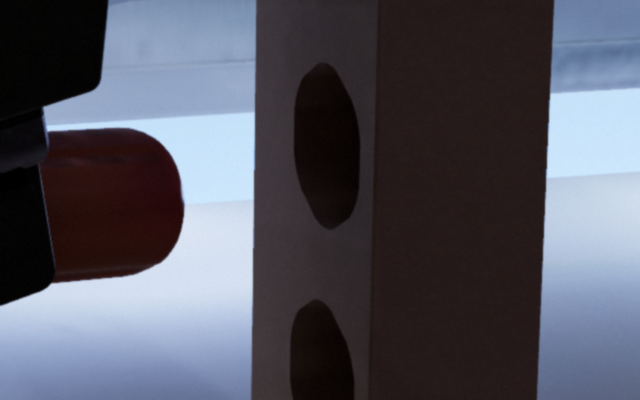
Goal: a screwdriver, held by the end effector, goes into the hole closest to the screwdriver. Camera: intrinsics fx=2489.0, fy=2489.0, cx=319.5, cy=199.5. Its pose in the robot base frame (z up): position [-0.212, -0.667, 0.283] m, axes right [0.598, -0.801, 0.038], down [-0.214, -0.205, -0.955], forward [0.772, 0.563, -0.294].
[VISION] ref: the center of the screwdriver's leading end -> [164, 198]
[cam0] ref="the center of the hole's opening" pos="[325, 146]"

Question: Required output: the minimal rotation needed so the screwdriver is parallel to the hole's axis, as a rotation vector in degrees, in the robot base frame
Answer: [-2, -4, -11]
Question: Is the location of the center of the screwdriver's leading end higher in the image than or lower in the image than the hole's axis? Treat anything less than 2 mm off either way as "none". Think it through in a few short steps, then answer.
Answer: Leading end at [164, 198], hole at [325, 146]
Gap along the axis ≈ 35.2 mm
Pushed straight in, it lands at [327, 184]
Its miss has a component of 37.8 px toward the bottom of the picture
Scale that way ≈ 4.94 px/mm
Offset = 37.8 / 4.94 = 7.7 mm
=> lower
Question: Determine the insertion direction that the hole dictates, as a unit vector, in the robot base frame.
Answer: [0.87, -0.49, 0.00]
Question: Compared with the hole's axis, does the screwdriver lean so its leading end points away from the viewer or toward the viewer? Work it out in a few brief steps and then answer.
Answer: If it were straight, the screwdriver would be seen about 70° from end-on
It's seen about 59° from end-on
Its back end leans 70 - 59 = 11° toward the viewer, so its leading end points away from the viewer
=> away
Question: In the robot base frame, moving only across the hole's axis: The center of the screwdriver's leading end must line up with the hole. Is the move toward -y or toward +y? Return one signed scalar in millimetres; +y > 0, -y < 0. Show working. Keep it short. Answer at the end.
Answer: Move toward the bottom of the picture ≈ -7.6 mm, along [-0.15, -0.27, -0.95]
Move away from the viewer ≈ -0.7 mm, along [0.47, 0.83, -0.31]
y: -7.6 × -0.27 + -0.7 × 0.83 = 1.5 mm
=> 1.5
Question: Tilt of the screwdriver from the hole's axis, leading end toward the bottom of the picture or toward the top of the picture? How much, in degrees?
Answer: 1° down
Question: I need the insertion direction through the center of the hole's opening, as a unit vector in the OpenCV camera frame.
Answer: [0.92, -0.09, 0.39]
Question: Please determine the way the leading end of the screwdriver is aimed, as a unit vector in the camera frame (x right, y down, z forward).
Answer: [0.82, -0.07, 0.57]
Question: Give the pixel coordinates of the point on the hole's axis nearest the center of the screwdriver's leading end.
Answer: [162, 160]
